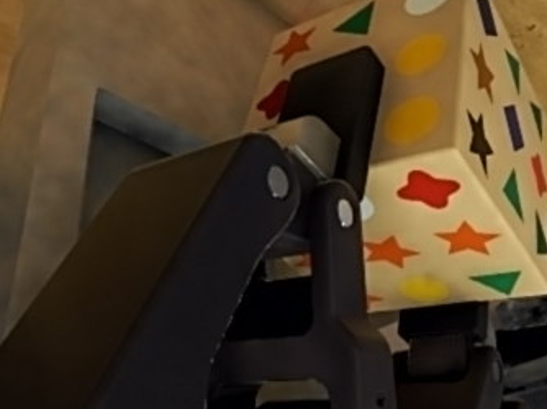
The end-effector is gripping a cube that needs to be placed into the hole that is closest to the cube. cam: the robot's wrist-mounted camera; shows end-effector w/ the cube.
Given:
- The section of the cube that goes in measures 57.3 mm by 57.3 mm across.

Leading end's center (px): (307, 176)
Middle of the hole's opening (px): (190, 227)
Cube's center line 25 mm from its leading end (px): (387, 157)
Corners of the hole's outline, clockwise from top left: (96, 84), (269, 172), (281, 365), (67, 314)
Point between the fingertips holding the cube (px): (402, 139)
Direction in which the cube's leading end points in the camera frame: [-0.83, 0.19, 0.53]
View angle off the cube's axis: 57.6°
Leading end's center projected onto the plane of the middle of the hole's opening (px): (251, 208)
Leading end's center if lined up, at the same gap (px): (250, 192)
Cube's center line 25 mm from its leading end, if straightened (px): (378, 135)
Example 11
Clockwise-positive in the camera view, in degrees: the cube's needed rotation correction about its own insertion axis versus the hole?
-12.2°
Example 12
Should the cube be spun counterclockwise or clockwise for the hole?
Counterclockwise
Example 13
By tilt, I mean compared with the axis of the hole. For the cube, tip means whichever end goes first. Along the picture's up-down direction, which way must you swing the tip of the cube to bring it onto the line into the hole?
Downward
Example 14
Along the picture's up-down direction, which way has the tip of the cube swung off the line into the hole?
Upward
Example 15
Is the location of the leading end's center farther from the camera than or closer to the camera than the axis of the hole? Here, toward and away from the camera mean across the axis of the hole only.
Farther
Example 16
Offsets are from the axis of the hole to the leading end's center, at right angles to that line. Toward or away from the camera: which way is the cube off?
Away from the camera
